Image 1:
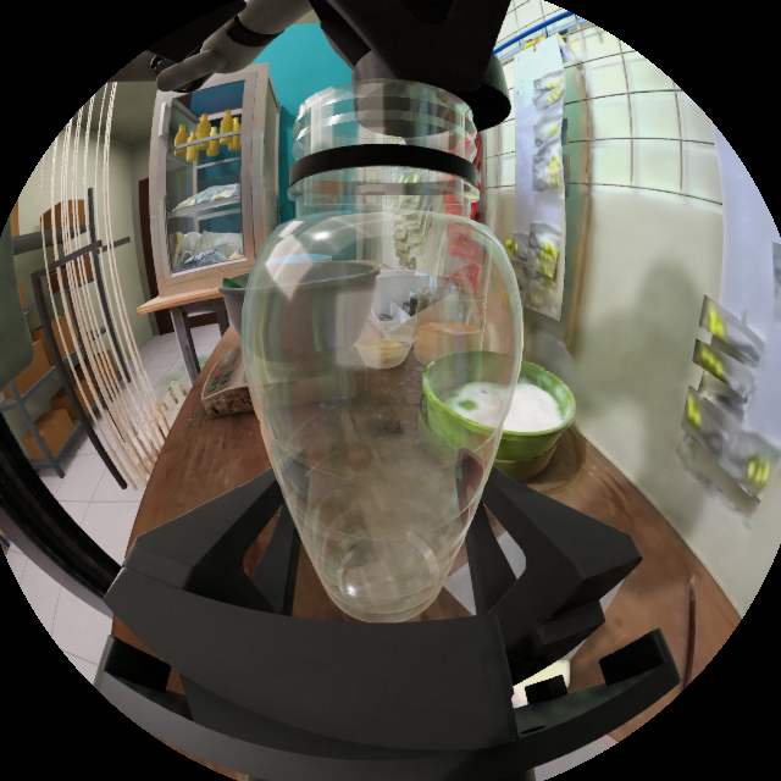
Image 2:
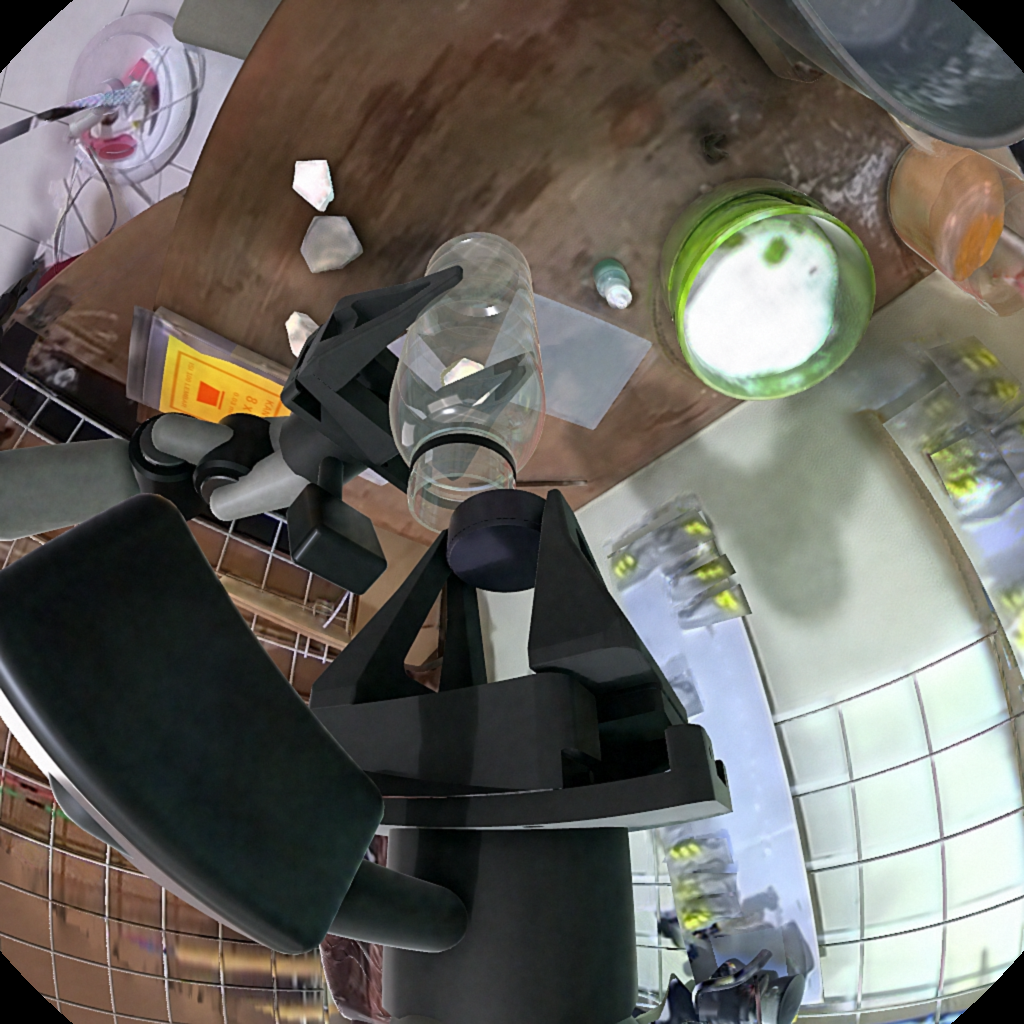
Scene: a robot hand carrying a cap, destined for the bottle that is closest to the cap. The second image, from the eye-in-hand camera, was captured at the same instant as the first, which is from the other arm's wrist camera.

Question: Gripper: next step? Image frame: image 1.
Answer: Tilt the cap's tail end 6 degrees right and 4 degrees towards the camera, pivoting on its leading end. Move the cap 11.0 mm left and 11.3 mm towards the camera. Then push it straight on.
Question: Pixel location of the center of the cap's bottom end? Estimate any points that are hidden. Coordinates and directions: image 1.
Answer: [433, 112]
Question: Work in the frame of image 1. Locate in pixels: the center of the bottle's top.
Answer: [384, 116]
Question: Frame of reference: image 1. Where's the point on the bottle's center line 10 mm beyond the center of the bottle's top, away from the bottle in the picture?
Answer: [385, 80]
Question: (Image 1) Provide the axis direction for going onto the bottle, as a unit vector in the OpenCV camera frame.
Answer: [-0.01, 0.85, 0.52]
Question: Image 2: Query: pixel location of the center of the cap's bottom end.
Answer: [505, 529]
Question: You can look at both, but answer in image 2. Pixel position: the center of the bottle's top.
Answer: [460, 508]
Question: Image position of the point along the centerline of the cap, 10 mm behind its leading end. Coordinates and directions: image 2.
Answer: [505, 552]
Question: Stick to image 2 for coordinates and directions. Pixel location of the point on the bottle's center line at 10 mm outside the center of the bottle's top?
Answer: [459, 532]
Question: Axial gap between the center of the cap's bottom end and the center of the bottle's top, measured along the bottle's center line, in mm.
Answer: 6.2 mm
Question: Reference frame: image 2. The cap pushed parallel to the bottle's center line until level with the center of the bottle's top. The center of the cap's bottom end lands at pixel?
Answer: [505, 514]
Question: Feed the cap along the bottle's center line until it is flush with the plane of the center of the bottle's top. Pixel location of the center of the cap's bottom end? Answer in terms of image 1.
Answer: [433, 133]
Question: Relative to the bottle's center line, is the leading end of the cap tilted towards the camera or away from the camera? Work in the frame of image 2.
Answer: Away
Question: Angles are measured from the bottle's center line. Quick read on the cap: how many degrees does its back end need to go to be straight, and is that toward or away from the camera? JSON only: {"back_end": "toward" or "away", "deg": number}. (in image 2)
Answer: {"back_end": "away", "deg": 7}
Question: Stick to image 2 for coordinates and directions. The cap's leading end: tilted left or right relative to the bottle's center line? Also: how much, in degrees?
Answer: 0 degrees
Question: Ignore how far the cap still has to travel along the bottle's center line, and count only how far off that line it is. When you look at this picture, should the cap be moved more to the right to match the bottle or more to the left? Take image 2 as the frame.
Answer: left
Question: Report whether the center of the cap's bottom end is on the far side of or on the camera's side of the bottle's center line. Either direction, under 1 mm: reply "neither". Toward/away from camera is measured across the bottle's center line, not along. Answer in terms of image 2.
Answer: Far side
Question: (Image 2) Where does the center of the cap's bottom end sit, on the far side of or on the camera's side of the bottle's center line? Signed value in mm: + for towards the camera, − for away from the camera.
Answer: -3.0
